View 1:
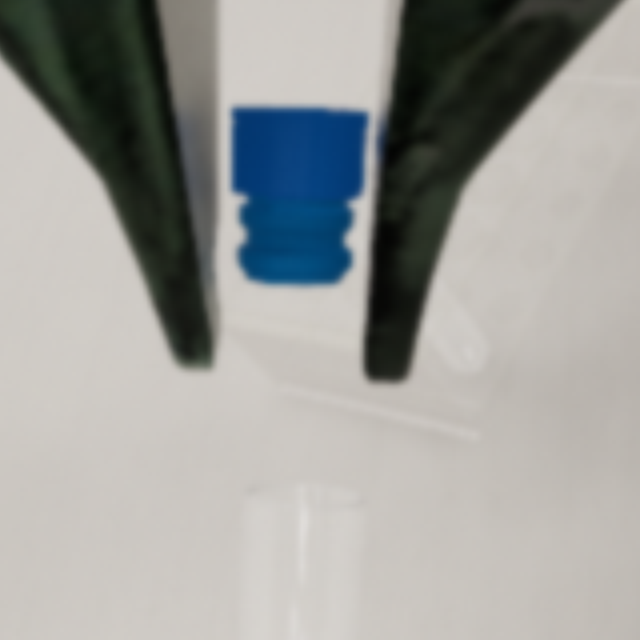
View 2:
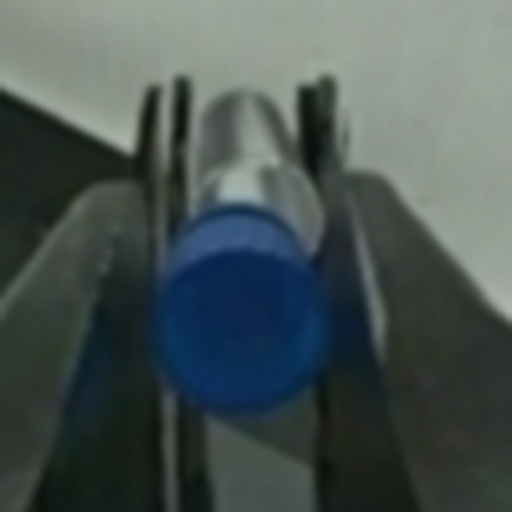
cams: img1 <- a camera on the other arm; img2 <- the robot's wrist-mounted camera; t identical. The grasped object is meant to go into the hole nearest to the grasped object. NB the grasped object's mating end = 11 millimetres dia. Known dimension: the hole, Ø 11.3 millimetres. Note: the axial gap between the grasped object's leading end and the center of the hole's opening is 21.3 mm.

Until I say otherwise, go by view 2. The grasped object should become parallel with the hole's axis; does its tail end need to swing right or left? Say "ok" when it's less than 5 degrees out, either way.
ok

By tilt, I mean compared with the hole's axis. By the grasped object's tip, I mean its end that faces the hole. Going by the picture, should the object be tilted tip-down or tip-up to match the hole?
tip-down

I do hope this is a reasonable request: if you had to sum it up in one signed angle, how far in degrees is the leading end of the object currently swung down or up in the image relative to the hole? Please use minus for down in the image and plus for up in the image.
+8°

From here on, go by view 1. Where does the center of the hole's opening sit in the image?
(304,495)

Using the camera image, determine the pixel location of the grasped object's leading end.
(293,278)

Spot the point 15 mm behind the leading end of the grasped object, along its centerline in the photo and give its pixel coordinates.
(299,125)

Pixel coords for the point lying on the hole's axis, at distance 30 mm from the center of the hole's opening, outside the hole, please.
(319,191)

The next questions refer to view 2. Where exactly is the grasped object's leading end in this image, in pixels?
(236,260)

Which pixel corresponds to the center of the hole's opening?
(255,220)

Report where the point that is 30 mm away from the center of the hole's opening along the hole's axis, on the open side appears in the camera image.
(266,285)

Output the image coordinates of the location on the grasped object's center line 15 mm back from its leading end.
(240,325)

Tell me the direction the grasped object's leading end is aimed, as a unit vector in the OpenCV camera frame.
[-0.01, -0.10, 0.99]

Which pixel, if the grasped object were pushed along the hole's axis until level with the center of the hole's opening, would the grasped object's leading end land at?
(233,217)

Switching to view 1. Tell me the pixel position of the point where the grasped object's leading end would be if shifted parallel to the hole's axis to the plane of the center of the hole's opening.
(284,493)
